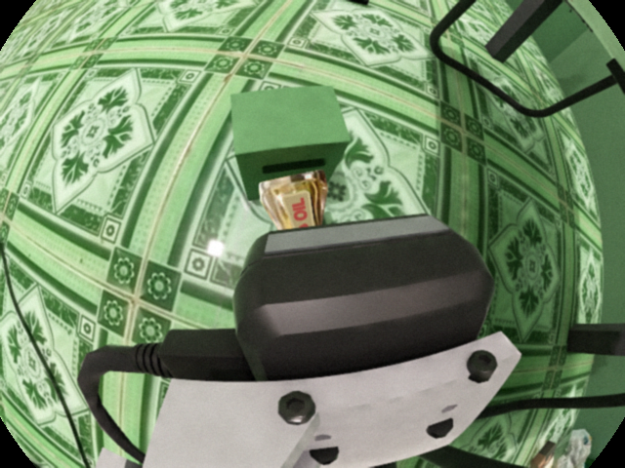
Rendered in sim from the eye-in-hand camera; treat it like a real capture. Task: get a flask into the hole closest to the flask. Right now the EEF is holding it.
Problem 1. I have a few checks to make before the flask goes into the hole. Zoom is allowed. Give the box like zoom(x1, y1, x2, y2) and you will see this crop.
zoom(240, 130, 370, 260)
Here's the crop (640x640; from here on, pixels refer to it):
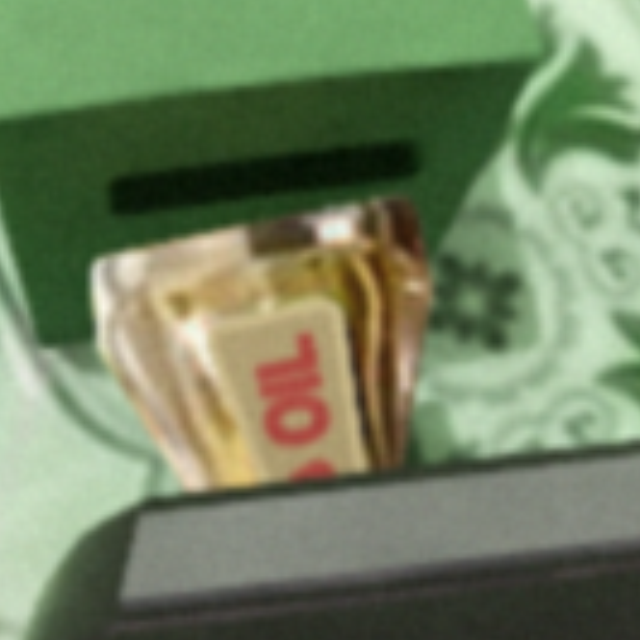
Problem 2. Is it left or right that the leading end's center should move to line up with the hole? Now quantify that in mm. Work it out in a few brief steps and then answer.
Leading end at (252, 233), hole at (271, 176)
Gap along the axis ≈ 10.4 mm
Pushed straight in, it lands at (238, 163)
Its miss has a component of 29.4 px left
Scale that way ≈ 7.42 px/mm
Offset = 29.4 / 7.42 = 4.0 mm
Final answer: 4.0 mm right
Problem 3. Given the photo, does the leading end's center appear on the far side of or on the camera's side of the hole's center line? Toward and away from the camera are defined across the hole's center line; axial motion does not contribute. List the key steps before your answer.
Leading end at (252, 233), hole at (271, 176)
Gap along the axis ≈ 10.4 mm
Pushed straight in, it lands at (238, 163)
Its miss has a component of 18.8 px towards the camera
Scale that way ≈ 3.19 px/mm
Offset = 18.8 / 3.19 = 5.9 mm
Final answer: Camera's side
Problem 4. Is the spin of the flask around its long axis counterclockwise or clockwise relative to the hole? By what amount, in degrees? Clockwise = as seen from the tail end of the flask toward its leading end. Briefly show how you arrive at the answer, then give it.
Across its leading end, its midline runs from (94, 268) to (410, 201)
Matched to the hole, that would run from (91, 259) to (407, 210)
So it's rolled about 10° counterclockwise
Final answer: 10° counterclockwise
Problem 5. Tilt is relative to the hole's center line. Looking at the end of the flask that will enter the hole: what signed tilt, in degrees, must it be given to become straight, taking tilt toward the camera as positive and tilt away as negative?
-4°
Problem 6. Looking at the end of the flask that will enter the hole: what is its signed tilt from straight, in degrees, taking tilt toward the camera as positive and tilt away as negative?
4°
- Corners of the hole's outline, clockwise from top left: (106, 178), (437, 137), (419, 177), (109, 218)
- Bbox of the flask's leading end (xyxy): [86, 187, 412, 278]
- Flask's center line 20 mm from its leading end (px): (282, 378)
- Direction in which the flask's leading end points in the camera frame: [-0.21, -0.97, 0.09]
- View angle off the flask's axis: 71°
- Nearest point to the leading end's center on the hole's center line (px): (284, 243)
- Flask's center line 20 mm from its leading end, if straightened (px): (280, 376)
